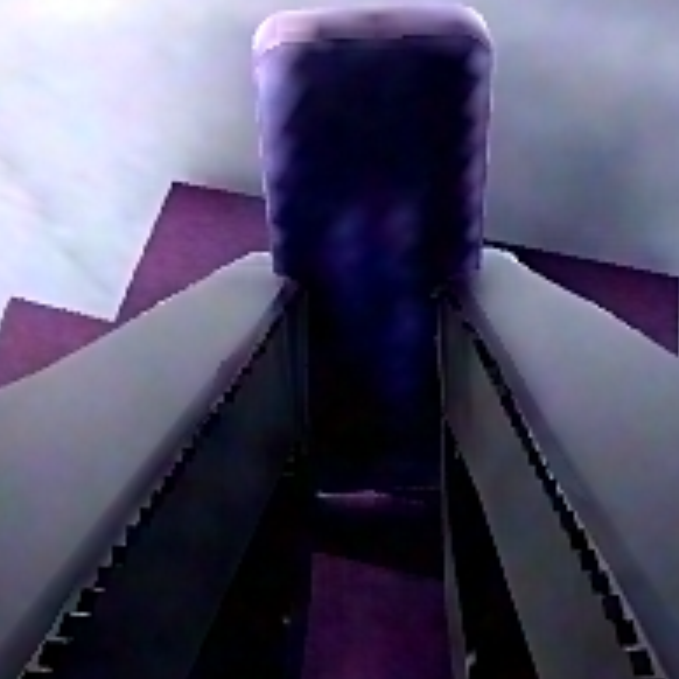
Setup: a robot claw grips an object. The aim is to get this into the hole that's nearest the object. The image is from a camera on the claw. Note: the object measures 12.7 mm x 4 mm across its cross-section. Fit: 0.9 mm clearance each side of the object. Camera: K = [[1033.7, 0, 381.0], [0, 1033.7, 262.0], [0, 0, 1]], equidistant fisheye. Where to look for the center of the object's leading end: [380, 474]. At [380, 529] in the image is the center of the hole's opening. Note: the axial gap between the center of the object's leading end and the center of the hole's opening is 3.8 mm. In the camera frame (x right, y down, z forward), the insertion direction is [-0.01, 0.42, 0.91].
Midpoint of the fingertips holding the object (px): [377, 323]
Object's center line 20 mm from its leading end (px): [376, 284]
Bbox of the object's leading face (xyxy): [298, 449, 463, 499]
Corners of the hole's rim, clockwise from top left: [301, 474], [477, 514], [462, 584], [283, 543]
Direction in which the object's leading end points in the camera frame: [0.01, 0.75, 0.67]
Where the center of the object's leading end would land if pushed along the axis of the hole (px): [380, 484]
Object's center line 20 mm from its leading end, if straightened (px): [382, 398]
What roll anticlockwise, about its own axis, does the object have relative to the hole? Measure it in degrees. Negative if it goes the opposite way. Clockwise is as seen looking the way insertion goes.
17
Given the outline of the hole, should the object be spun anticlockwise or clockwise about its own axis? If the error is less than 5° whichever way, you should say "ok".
Clockwise
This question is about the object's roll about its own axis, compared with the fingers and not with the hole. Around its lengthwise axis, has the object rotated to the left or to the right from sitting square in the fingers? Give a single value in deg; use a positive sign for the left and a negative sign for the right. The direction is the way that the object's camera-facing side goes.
-4
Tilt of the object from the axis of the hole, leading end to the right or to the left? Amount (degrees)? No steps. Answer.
Right, 1°
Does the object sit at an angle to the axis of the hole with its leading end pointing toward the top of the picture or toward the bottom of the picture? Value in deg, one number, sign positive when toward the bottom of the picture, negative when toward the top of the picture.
24
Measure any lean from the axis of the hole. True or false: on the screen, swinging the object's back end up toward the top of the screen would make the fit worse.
True
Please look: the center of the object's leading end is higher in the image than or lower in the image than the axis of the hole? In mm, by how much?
Higher, 3.7 mm
